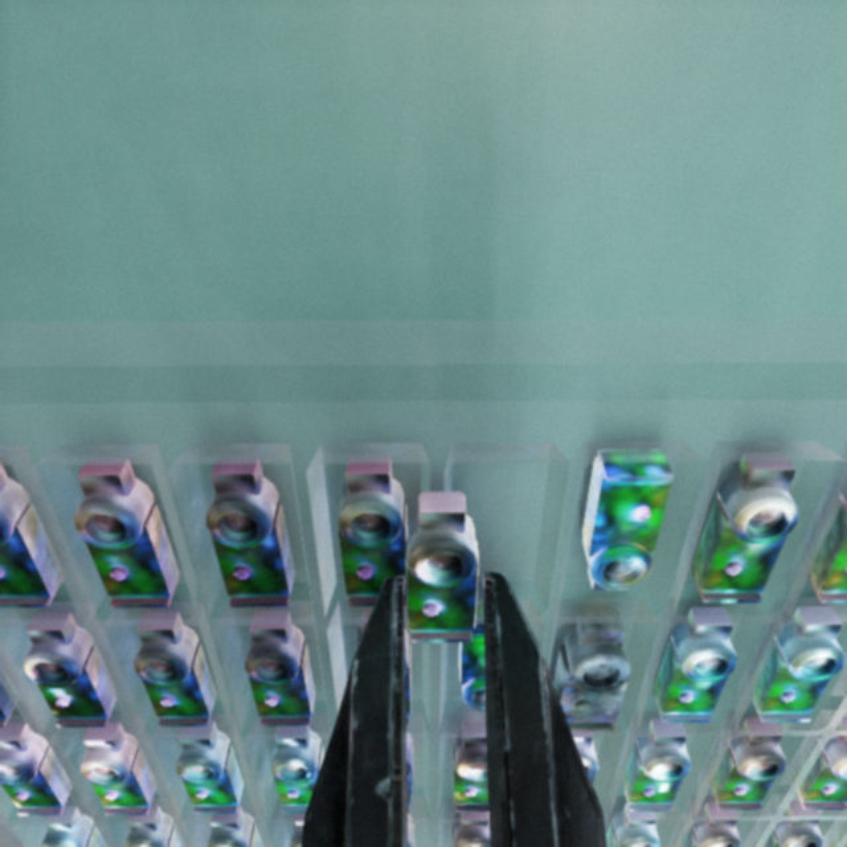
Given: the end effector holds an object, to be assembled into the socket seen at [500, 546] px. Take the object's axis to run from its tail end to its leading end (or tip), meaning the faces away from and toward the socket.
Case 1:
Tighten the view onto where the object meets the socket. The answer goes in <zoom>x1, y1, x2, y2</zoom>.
<zoom>240, 340, 620, 720</zoom>
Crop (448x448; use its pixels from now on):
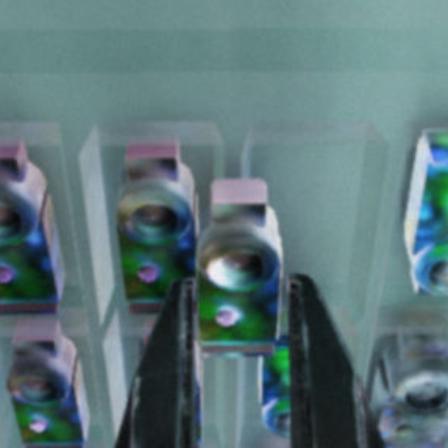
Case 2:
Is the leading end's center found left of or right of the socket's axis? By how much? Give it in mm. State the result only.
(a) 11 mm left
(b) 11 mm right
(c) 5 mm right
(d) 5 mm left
a
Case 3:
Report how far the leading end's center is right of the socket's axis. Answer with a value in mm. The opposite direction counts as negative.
-11
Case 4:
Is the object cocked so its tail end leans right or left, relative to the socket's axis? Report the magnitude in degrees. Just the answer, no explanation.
left, 0.2 degrees
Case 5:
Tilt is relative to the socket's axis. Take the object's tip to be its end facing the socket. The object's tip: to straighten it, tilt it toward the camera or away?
Away, by 2.3°.
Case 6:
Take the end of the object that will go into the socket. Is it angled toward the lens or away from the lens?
Toward the lens
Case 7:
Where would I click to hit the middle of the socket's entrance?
(307, 243)
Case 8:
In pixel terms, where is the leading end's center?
(237, 251)
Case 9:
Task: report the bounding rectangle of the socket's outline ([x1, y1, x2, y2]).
[238, 144, 390, 326]
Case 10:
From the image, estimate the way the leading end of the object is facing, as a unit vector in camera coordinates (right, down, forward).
[-0.01, -0.62, 0.79]
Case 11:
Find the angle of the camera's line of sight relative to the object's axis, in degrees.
48.7 degrees
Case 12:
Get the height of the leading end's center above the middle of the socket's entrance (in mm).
2 mm
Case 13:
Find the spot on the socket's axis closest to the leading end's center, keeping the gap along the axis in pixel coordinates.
(308, 250)
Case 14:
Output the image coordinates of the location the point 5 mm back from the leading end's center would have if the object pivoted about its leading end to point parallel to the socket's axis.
(238, 275)
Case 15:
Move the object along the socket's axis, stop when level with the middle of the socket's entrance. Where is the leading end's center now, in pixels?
(237, 244)
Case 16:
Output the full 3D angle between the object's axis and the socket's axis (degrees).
2.3 degrees
